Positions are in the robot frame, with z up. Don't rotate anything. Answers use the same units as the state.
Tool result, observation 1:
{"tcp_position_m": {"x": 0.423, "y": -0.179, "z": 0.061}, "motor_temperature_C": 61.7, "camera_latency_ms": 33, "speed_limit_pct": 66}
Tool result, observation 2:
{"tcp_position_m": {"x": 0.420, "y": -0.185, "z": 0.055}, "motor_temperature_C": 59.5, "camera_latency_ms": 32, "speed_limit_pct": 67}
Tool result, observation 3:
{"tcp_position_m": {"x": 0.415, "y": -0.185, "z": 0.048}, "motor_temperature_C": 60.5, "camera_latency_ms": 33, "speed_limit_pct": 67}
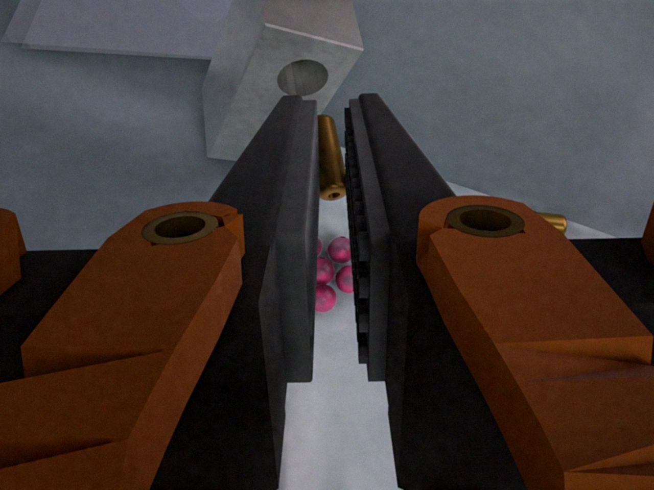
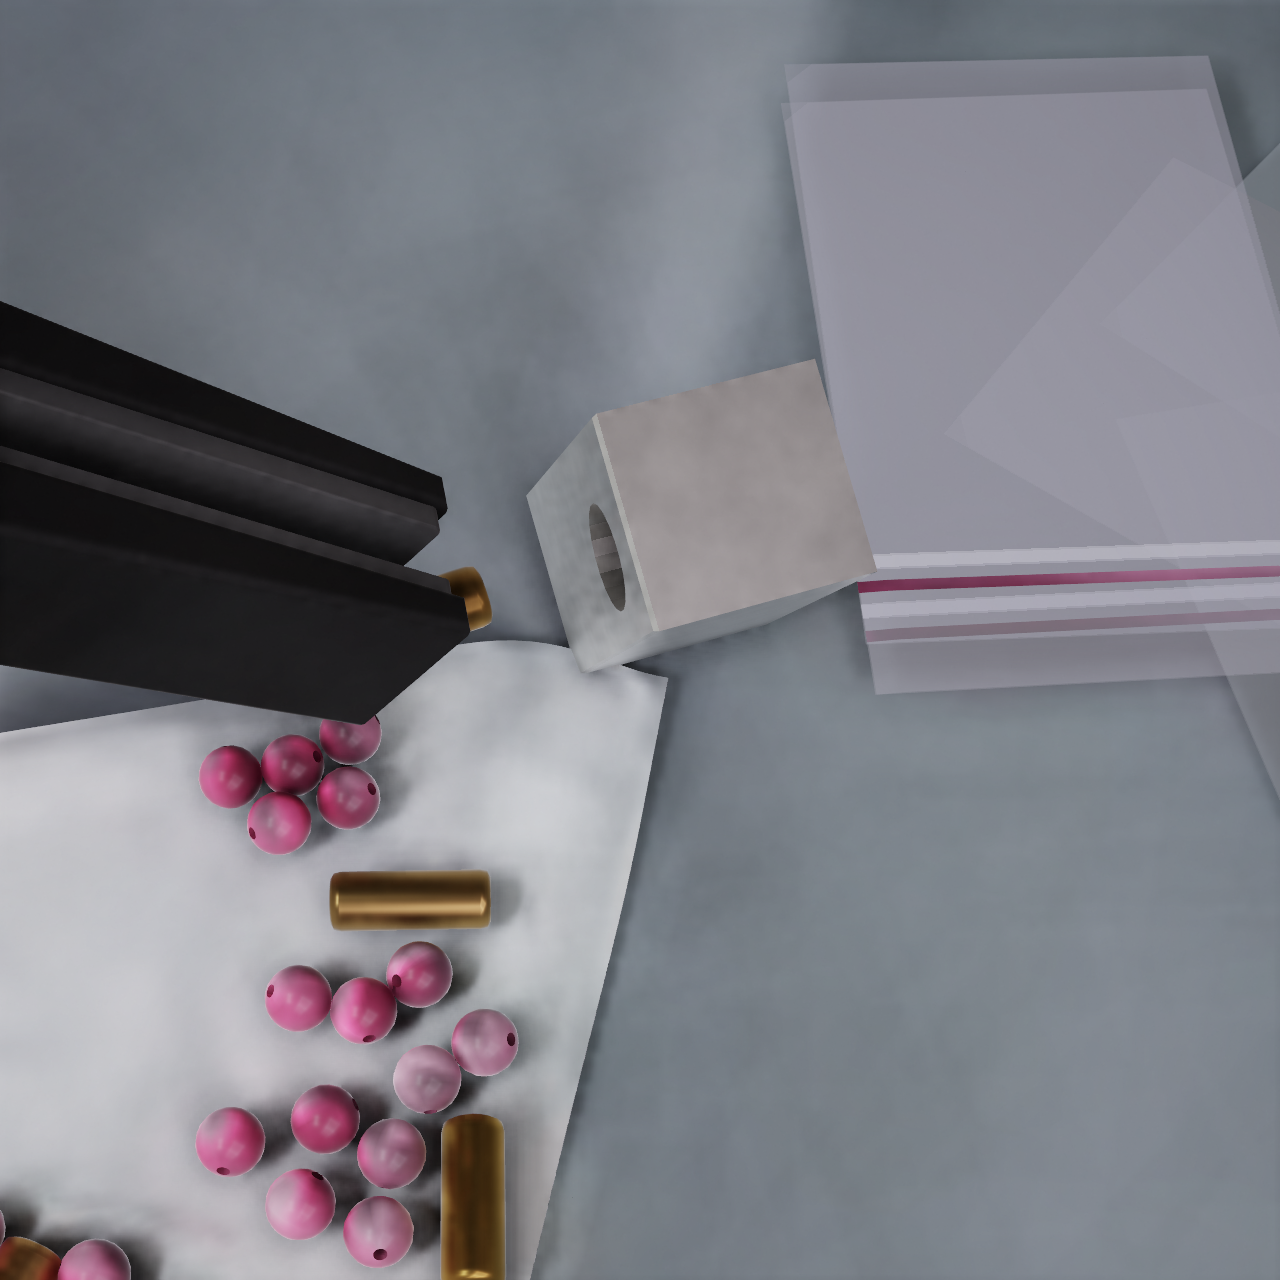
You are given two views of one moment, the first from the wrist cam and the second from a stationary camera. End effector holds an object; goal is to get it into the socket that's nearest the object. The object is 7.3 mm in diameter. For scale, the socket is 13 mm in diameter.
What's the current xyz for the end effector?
{"x": 0.415, "y": -0.185, "z": 0.048}
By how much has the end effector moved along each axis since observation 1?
{"x": -0.008, "y": -0.006, "z": -0.013}
